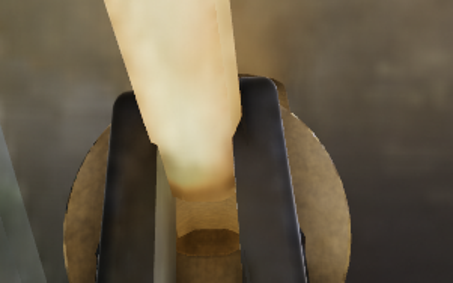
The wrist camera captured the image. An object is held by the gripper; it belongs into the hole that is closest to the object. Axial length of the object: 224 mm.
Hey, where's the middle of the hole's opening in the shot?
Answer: (204, 211)
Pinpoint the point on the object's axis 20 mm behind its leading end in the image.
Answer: (193, 99)
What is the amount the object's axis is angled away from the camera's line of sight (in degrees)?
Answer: 24
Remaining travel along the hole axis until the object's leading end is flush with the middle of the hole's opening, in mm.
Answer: 8 mm
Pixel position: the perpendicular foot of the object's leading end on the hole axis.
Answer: (201, 191)
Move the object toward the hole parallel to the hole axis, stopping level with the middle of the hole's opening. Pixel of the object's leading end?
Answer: (207, 188)
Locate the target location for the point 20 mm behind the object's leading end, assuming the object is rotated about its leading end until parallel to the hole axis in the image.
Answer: (195, 101)
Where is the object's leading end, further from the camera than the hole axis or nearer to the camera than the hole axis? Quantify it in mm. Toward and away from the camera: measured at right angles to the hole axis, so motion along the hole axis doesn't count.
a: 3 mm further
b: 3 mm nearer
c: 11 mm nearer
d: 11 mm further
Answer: a
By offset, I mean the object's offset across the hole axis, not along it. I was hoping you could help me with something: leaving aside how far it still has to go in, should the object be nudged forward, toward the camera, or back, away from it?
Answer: forward
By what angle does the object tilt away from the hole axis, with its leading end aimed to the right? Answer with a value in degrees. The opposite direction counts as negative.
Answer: +1
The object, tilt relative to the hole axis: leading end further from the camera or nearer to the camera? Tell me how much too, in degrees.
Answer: 1° nearer
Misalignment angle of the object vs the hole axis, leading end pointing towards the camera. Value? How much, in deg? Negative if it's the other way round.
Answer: +1
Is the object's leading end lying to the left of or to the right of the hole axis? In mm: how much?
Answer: 1 mm right
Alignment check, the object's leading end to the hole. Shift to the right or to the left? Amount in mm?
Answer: 1 mm left
